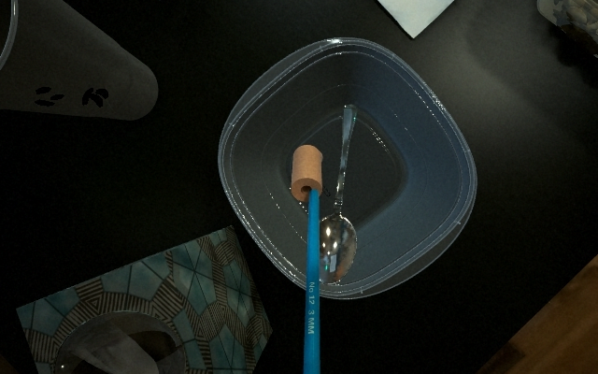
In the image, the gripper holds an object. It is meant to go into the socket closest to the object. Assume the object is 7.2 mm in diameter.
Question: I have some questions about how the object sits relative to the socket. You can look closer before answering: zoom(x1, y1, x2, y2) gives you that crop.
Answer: zoom(270, 150, 370, 250)
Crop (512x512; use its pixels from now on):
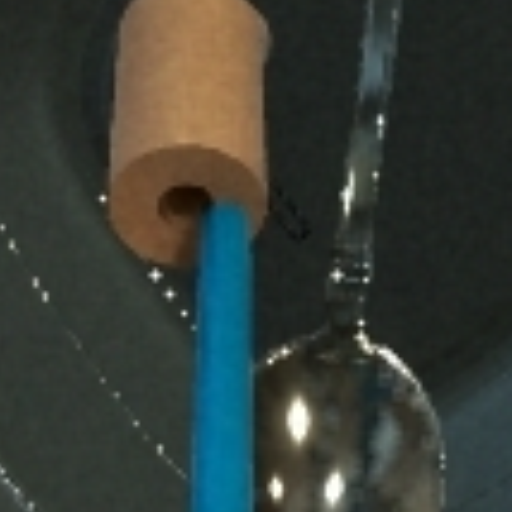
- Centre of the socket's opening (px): (186, 207)

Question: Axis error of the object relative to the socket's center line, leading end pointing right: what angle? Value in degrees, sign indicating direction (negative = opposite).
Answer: 1

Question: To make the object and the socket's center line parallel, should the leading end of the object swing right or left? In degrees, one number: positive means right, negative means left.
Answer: -1
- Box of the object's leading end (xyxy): [201, 200, 250, 240]

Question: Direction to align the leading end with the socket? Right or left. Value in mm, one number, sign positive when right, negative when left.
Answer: -6
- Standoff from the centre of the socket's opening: 2 mm
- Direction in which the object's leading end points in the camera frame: [0.04, -0.57, 0.82]
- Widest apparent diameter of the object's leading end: 49 px
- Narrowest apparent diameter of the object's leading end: 40 px
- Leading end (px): (225, 220)

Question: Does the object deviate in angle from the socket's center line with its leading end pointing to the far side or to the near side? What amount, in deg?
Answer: Far side, 4°

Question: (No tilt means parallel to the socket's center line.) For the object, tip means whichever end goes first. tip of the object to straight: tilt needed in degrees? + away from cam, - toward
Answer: -4°
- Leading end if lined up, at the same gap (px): (186, 217)
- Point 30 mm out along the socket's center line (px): (184, 348)
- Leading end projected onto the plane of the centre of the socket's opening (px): (225, 210)
